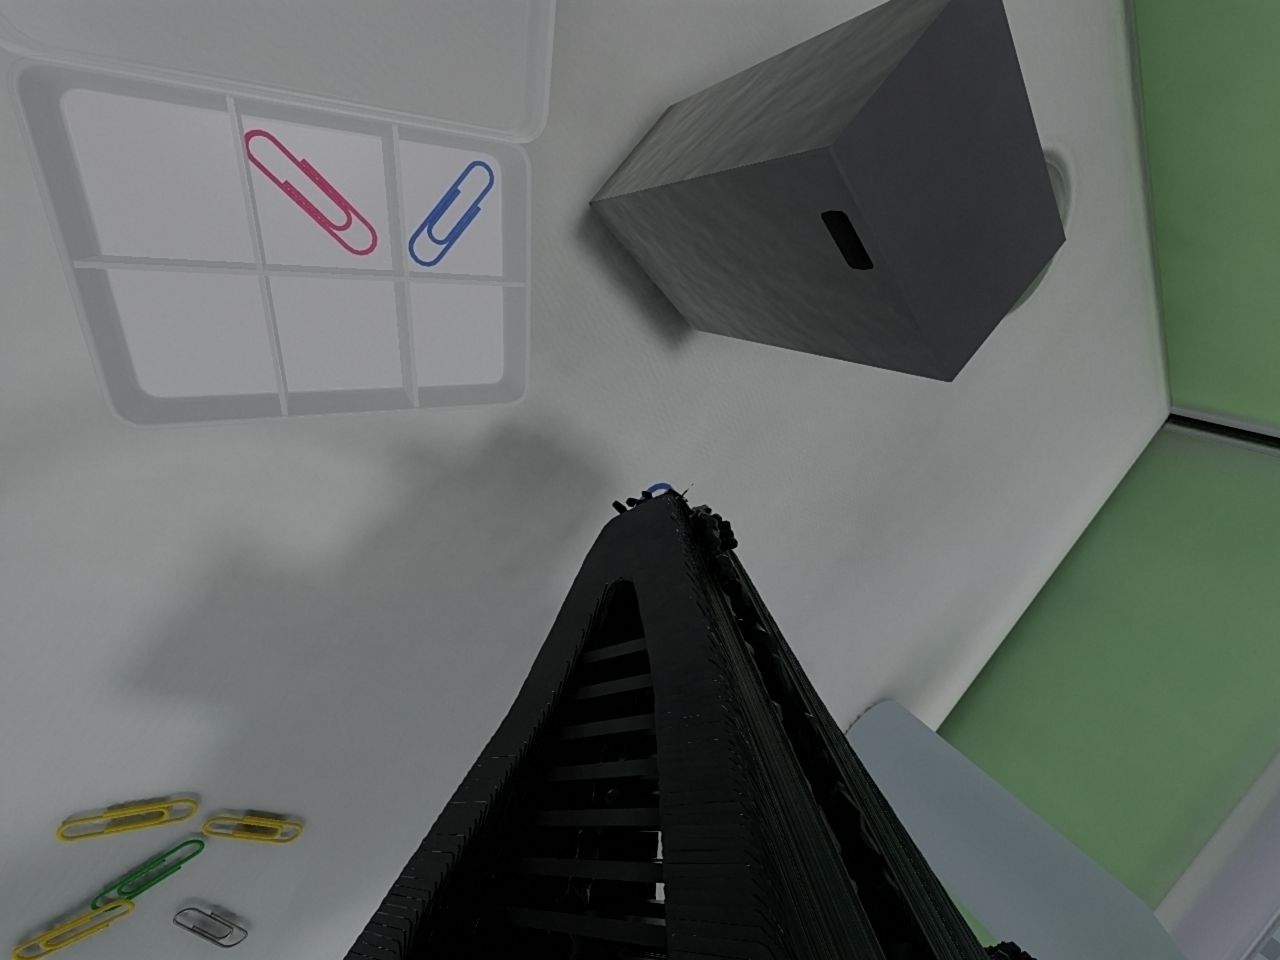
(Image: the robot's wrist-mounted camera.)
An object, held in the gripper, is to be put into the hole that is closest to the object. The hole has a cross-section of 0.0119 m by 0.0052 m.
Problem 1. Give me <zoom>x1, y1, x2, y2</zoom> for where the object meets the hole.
<zoom>560, 200, 940, 580</zoom>
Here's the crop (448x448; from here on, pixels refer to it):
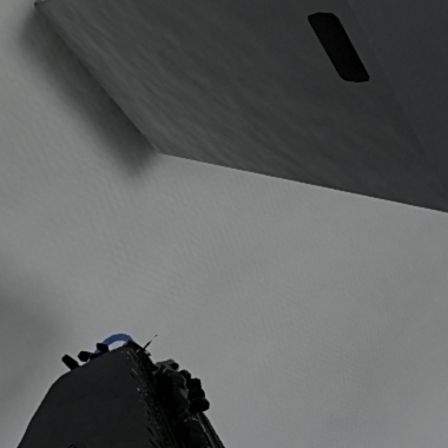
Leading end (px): (129, 335)
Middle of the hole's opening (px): (338, 48)
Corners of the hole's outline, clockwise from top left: (304, 13), (334, 10), (372, 82), (343, 82)
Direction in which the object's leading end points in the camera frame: [0.57, -0.82, -0.05]
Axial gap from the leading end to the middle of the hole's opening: 45.9 mm
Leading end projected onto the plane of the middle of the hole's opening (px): (326, 94)
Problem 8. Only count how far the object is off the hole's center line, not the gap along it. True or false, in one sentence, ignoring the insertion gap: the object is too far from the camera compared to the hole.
True, it is too far from the camera.
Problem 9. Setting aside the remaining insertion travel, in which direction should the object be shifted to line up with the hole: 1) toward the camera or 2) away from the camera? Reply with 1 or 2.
1
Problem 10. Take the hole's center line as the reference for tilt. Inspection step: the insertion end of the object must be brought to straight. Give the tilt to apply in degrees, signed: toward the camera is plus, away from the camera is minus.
-4°
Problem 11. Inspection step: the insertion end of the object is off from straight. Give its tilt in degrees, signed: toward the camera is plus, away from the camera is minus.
4°
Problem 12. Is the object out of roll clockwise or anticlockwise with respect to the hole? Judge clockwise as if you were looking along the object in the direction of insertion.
Clockwise
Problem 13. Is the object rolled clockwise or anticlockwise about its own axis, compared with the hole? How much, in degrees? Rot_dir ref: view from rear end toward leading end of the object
10° clockwise
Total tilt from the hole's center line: 6°
